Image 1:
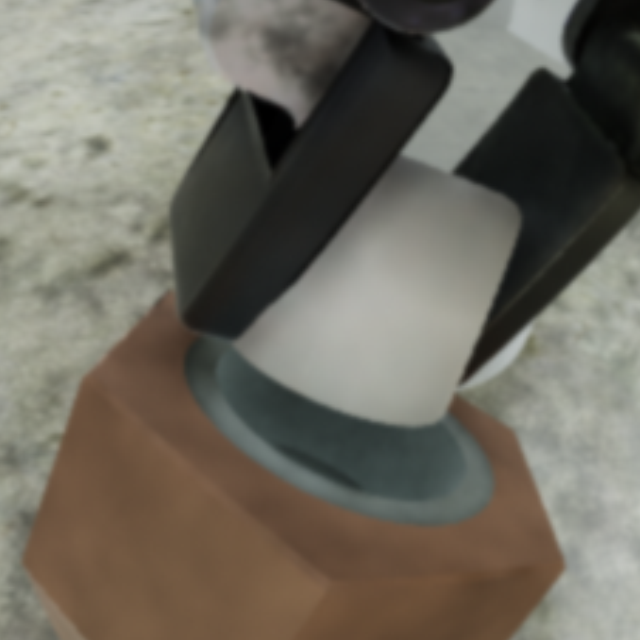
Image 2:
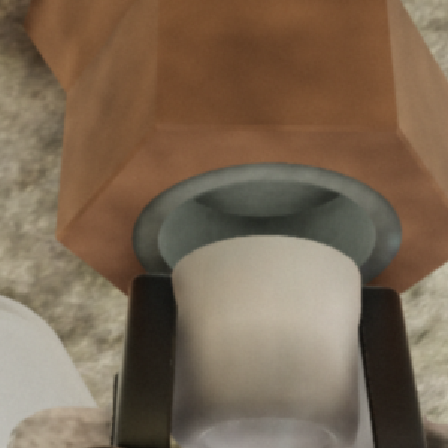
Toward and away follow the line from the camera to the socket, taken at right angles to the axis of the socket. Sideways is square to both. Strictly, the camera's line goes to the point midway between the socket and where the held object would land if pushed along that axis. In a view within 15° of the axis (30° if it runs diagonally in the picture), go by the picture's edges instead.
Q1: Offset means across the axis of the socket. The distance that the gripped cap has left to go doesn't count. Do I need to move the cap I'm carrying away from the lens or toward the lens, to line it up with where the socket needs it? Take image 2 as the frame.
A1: I need to move it toward the lens.
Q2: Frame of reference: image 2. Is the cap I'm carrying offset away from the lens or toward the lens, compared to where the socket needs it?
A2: It's offset away from the lens.
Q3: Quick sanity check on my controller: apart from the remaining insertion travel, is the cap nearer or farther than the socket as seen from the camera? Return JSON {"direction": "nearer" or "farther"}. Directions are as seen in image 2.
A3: {"direction": "farther"}
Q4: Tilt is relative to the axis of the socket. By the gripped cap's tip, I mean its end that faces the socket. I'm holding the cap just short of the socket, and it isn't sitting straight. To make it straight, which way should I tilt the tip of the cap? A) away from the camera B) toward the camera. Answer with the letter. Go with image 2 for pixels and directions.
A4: A
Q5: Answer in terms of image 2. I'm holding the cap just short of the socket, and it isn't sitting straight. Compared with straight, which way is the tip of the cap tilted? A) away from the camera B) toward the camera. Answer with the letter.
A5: B
